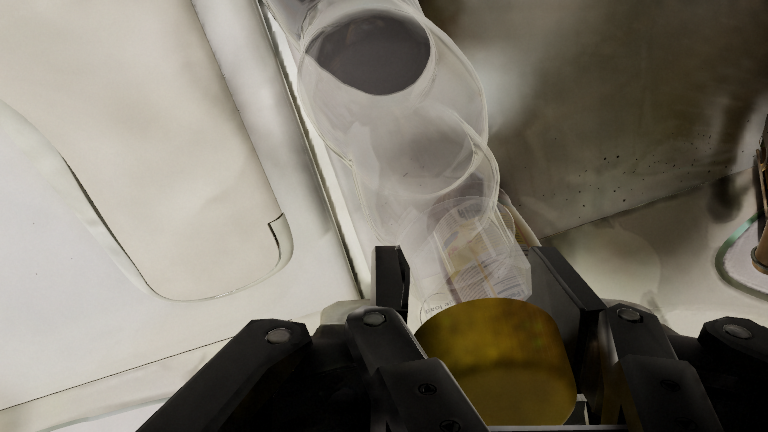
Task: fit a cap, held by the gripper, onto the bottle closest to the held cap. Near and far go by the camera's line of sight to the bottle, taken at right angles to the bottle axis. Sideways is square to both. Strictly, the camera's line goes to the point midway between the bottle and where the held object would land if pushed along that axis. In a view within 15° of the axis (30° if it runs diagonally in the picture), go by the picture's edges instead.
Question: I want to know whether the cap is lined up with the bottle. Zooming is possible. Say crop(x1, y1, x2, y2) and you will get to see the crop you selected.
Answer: crop(360, 192, 600, 432)
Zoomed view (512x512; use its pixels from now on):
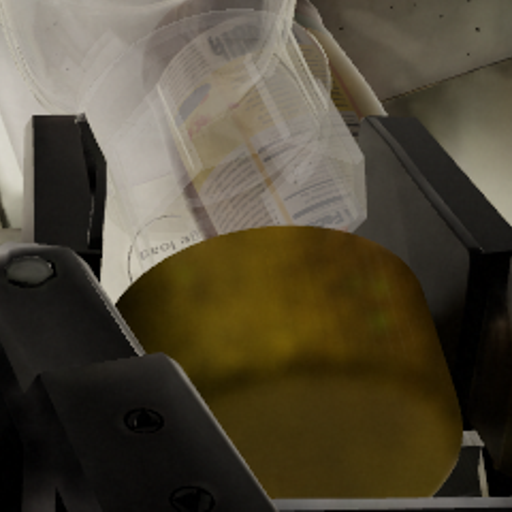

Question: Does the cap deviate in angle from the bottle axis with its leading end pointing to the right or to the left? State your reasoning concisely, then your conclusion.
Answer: Leading end at (262, 332)
10 mm back along its center line: (279, 411)
If it were straight, that would be at (297, 412)
The difference has a component of 15.8 px to the left
At about 9.84 px/mm, that's 15.8 / 9.84 = 1.6 mm
Its tail end leans asin(1.6 / 10) = 9° that way, so its leading end points to the right
=> right

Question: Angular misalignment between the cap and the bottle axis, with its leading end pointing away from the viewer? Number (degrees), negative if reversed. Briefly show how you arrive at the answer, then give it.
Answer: Leading end at (262, 332)
10 mm back along its center line: (279, 411)
If it were straight, that would be at (297, 412)
The difference has a component of 5.4 px toward the viewer
At about 4.89 px/mm, that's 5.4 / 4.89 = 1.1 mm
Its tail end leans asin(1.1 / 10) = 6° that way, so its leading end points away from the viewer
=> 6

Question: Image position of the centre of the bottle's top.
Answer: (254, 224)

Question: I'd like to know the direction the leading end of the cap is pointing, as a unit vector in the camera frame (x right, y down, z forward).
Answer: [-0.05, -0.64, 0.77]

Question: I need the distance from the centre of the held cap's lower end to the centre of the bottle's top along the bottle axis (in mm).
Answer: 14.0 mm

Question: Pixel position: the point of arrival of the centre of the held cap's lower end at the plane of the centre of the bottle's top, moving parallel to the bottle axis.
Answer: (220, 234)
